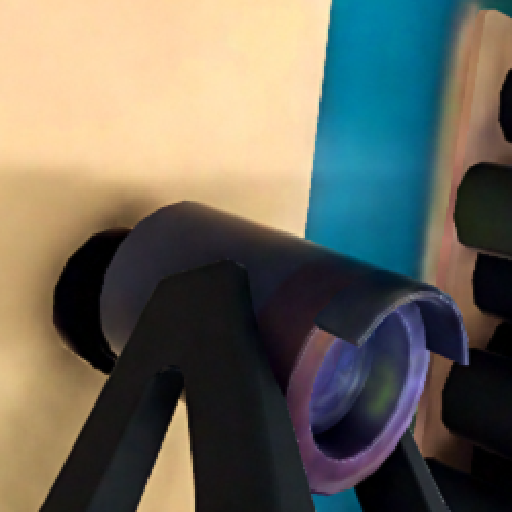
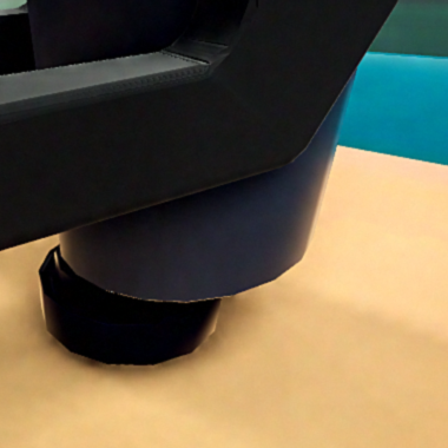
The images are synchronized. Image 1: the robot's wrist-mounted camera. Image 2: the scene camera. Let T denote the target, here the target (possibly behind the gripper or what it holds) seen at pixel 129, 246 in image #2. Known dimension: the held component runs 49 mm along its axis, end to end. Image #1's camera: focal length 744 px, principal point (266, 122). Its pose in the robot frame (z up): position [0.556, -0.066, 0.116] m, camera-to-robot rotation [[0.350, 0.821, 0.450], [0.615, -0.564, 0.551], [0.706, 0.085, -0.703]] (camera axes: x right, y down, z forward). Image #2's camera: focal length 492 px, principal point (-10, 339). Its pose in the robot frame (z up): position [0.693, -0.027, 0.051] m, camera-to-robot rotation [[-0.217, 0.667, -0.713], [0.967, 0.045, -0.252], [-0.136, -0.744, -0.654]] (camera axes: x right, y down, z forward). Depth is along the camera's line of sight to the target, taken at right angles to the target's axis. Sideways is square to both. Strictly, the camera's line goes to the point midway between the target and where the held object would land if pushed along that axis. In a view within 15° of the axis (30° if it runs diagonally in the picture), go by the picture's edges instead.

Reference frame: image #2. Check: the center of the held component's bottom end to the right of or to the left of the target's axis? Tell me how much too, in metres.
0.006 m right
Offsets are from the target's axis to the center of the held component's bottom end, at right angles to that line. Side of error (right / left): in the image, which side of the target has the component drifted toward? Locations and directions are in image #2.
Right
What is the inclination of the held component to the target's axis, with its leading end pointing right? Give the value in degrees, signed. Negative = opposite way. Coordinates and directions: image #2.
4
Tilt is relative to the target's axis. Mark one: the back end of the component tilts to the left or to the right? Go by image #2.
left
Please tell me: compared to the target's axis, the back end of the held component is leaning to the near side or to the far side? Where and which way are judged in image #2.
near side
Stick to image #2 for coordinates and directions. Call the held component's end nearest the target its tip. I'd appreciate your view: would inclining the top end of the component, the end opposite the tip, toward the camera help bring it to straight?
No
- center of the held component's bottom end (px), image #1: (175, 285)
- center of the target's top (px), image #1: (148, 309)
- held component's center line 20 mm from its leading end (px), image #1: (250, 324)
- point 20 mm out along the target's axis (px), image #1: (226, 343)
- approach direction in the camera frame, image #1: [-0.71, -0.08, 0.70]
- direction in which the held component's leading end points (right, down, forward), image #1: [-0.67, -0.15, 0.72]
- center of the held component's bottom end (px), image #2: (175, 231)
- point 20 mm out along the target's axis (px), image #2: (138, 86)
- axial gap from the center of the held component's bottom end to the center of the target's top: 0.002 m
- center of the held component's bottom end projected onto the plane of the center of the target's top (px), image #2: (174, 242)
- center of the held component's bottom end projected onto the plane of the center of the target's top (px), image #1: (169, 282)
